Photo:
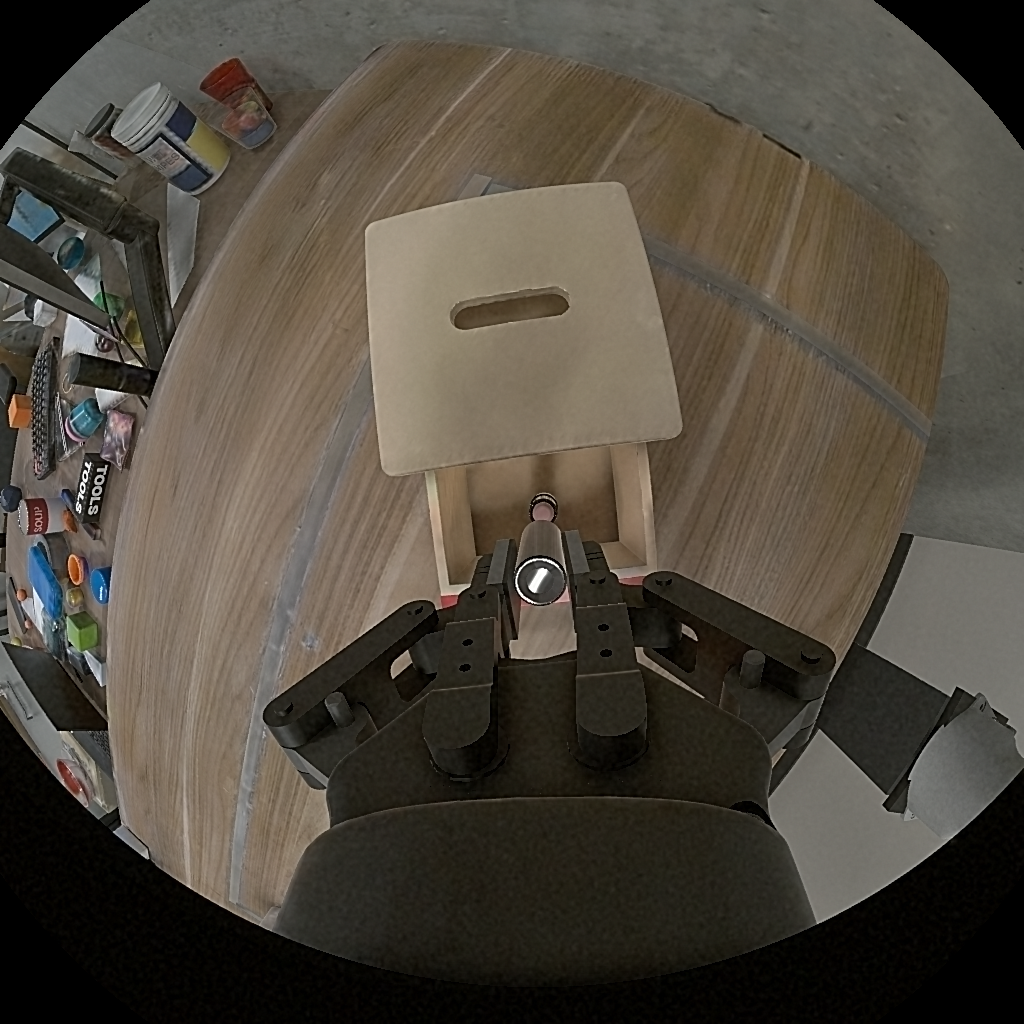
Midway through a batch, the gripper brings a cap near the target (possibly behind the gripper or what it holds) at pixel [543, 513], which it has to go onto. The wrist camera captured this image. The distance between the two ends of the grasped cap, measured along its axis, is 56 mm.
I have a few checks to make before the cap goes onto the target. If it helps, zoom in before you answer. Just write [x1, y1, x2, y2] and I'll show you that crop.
[490, 470, 590, 570]
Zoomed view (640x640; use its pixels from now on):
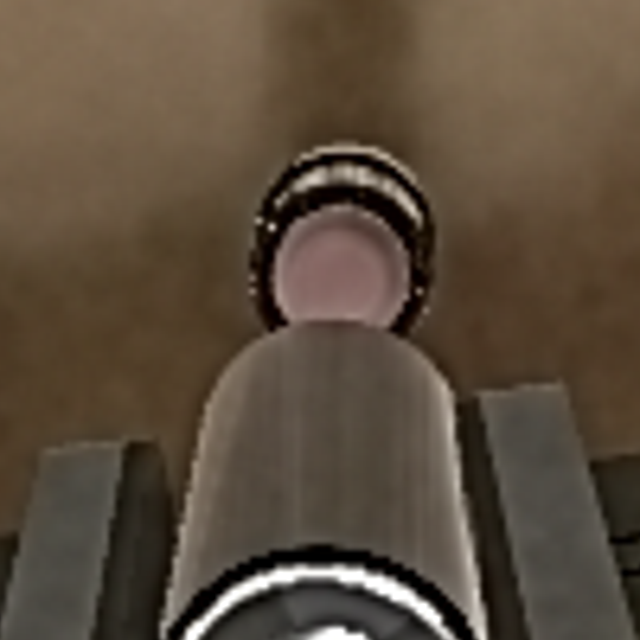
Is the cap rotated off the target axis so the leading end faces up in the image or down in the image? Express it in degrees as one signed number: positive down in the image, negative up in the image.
-7
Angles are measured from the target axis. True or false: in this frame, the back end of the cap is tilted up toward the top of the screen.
False
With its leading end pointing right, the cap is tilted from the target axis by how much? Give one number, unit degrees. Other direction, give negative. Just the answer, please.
-1
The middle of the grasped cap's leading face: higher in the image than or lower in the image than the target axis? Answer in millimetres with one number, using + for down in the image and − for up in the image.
9.5
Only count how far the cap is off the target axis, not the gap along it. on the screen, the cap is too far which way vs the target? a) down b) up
a
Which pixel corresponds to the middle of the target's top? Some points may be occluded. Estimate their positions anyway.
(340, 279)
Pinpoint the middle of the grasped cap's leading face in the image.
(331, 445)
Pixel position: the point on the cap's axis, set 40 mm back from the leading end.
(325, 619)
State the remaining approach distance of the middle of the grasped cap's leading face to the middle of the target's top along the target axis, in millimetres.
Hard to tell from nearly end-on: about 24 to 48 mm. A side view would settle it.
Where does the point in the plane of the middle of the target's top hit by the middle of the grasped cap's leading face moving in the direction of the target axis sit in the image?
(339, 392)
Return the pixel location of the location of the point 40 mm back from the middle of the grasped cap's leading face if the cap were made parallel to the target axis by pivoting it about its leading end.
(317, 534)
